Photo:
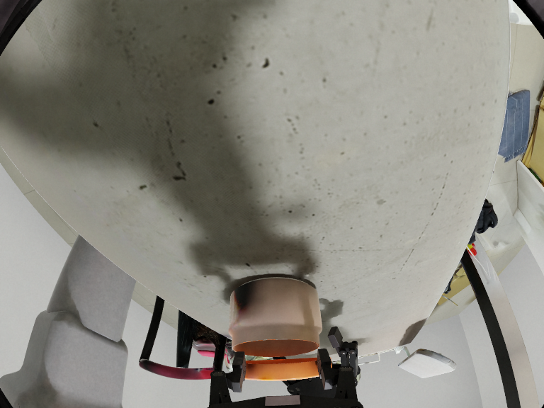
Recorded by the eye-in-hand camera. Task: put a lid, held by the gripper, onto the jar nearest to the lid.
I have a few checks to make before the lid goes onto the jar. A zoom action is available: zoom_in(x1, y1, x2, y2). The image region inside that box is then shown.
zoom_in(170, 218, 360, 408)
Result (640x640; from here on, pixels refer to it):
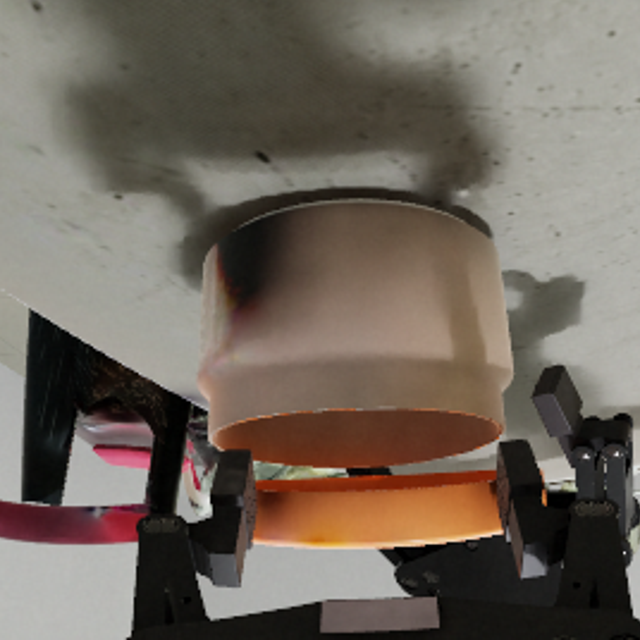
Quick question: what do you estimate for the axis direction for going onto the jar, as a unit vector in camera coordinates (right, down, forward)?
[-0.02, -0.70, 0.71]
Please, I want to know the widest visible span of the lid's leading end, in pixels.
329
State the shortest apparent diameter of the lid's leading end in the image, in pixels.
17
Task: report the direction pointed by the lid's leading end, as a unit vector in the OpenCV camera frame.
[-0.03, -0.84, 0.55]
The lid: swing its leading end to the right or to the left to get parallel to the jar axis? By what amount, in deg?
0 deg
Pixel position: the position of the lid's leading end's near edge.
(381, 490)
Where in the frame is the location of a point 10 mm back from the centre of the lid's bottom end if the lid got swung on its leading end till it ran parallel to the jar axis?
(380, 515)
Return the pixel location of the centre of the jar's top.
(357, 442)
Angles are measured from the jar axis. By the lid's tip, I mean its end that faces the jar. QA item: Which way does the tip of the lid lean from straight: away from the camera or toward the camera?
The tip leans 12° toward the camera.
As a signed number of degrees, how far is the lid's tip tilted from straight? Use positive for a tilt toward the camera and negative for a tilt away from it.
+12°
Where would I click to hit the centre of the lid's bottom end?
(379, 482)
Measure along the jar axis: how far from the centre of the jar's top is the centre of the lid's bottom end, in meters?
0.0120 m
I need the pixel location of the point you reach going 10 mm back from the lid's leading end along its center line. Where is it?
(380, 515)
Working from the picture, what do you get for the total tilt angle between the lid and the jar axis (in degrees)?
12
